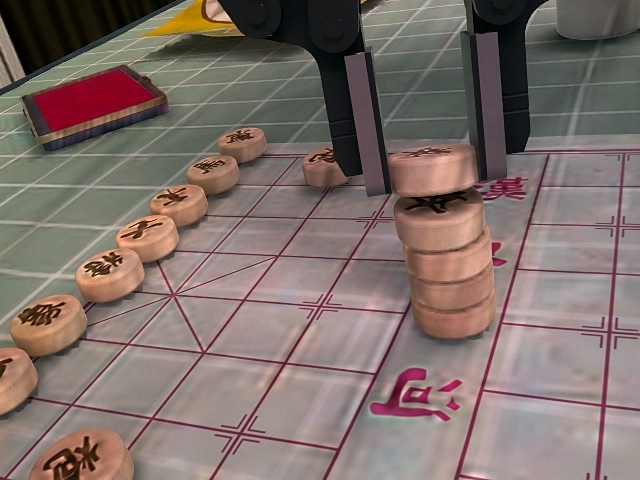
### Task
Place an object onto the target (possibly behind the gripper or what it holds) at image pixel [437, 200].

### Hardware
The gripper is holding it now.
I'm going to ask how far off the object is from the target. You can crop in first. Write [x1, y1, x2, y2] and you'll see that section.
[350, 120, 540, 310]
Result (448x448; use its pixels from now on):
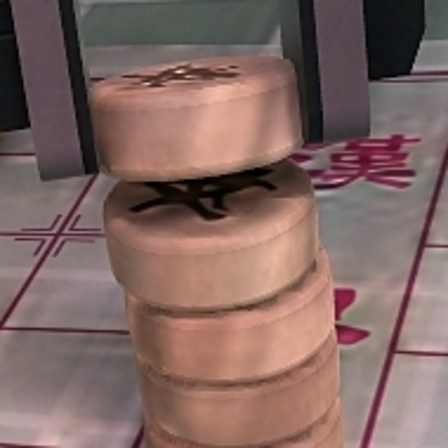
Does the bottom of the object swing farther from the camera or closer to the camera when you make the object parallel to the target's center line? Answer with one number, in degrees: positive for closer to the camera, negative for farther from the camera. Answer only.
-15
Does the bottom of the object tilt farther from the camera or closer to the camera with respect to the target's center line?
Closer
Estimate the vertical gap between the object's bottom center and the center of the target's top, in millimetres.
4.4 mm
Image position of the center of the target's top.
(205, 189)
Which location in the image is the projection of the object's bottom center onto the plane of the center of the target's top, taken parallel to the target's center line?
(203, 190)
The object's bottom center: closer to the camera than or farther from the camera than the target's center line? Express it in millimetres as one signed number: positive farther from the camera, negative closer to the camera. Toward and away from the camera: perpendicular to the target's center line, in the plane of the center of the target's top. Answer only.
-0.2
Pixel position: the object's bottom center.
(199, 158)
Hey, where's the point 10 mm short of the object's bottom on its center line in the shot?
(189, 73)
